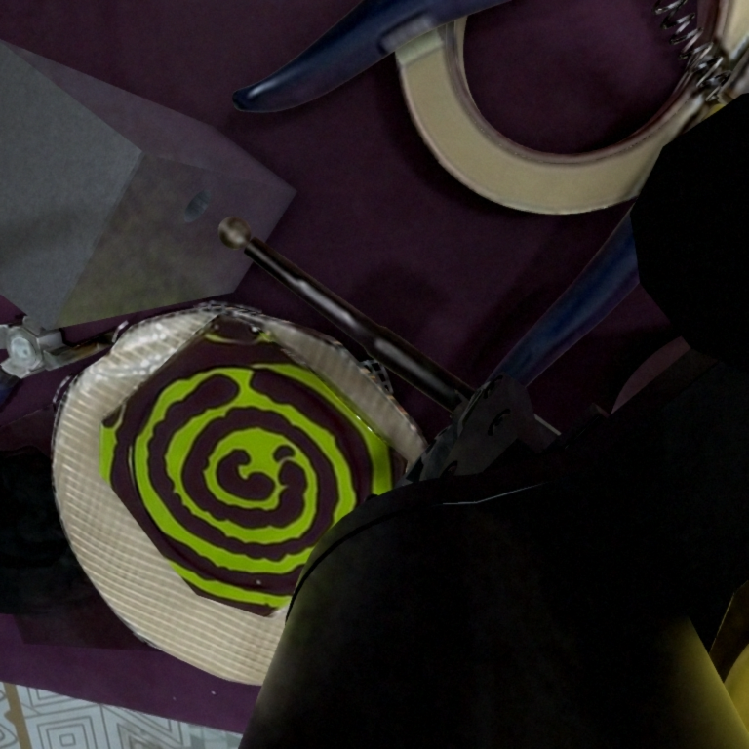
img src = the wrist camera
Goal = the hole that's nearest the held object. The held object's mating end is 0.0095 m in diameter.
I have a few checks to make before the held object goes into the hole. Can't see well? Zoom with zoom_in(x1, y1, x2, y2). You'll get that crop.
zoom_in(150, 130, 310, 290)
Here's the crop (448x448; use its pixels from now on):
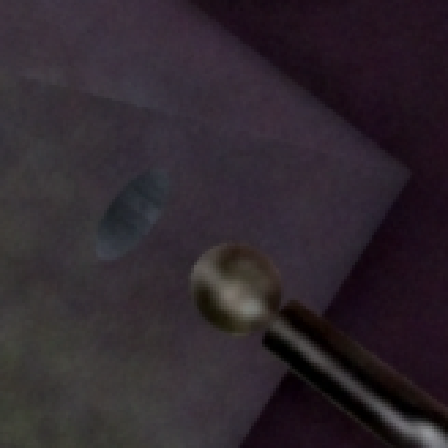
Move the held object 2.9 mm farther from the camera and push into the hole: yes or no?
No. That move goes the wrong way. Tilt the held object's back end 12.2° closer to the camera, pivoting on its leading end. Shift the held object 2.9 mm closer to the camera. Then slide it straight in.
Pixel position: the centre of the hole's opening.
(132, 215)
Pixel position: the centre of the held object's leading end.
(198, 260)
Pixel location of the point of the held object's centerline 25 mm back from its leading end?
(395, 404)
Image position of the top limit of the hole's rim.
(165, 171)
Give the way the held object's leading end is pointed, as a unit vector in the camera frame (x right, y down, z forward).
[-0.80, -0.57, -0.19]
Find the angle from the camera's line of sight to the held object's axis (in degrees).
81.0°
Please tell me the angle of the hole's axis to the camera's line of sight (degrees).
66.3°
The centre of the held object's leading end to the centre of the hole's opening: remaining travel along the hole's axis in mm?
7.2 mm
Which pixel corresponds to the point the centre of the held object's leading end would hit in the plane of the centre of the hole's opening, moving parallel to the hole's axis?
(144, 219)
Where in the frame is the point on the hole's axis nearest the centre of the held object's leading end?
(187, 257)
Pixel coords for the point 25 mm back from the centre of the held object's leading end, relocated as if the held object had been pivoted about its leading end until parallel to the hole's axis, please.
(386, 405)
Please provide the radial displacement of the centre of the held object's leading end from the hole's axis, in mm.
2.9 mm
